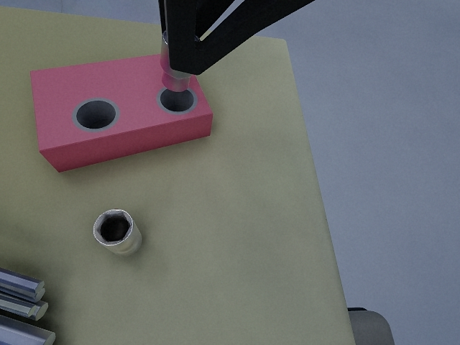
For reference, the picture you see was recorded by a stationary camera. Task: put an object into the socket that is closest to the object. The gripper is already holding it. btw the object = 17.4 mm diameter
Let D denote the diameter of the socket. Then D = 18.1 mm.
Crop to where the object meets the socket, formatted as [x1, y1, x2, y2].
[110, 40, 210, 140]
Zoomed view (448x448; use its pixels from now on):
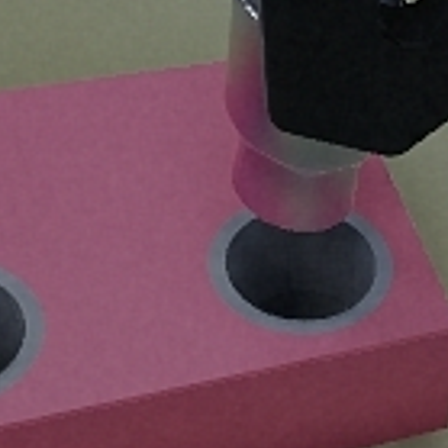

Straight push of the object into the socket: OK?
Not yet. Tilt the object's top 9° left, pivoting on its leading end. Shift the object 0.05 cm right and 0.40 cm towards the camera. Then guide it straight in.
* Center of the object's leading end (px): (293, 186)
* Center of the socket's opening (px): (301, 263)
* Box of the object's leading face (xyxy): [231, 143, 354, 232]
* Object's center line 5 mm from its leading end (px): (299, 153)
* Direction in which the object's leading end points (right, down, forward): [-0.30, 0.47, 0.83]
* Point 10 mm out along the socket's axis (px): (299, 200)
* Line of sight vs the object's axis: 48°
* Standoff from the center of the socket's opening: 0.83 cm
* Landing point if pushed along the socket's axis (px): (296, 238)
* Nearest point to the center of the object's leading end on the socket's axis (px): (299, 212)
